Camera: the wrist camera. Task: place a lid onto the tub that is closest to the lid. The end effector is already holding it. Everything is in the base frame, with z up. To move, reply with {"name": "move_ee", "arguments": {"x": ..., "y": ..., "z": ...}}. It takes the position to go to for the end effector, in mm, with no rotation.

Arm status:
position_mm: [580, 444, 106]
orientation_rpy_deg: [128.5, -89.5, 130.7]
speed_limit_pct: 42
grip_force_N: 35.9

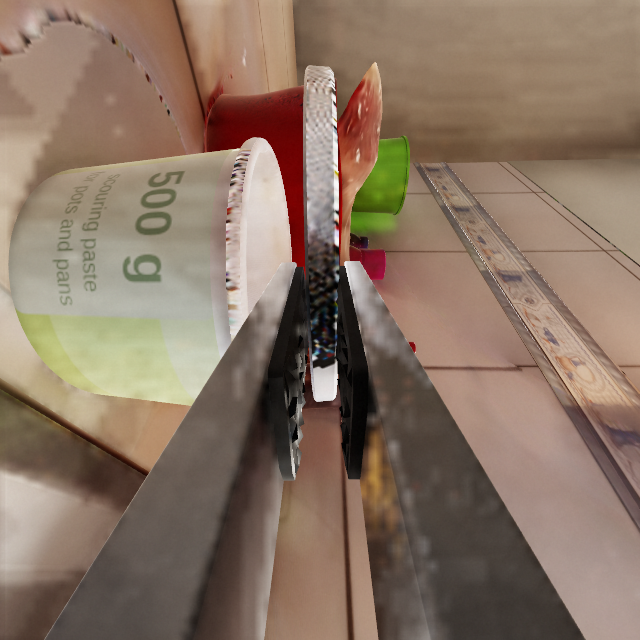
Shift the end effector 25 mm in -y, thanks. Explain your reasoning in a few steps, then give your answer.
Now at [580, 444, 106]
Move by [0, -25, 0]
x: 580 + 0 = 580
y: 444 - 25 = 419
z: 106 + 0 = 106
Answer: {"name": "move_ee", "arguments": {"x": 580, "y": 419, "z": 106}}
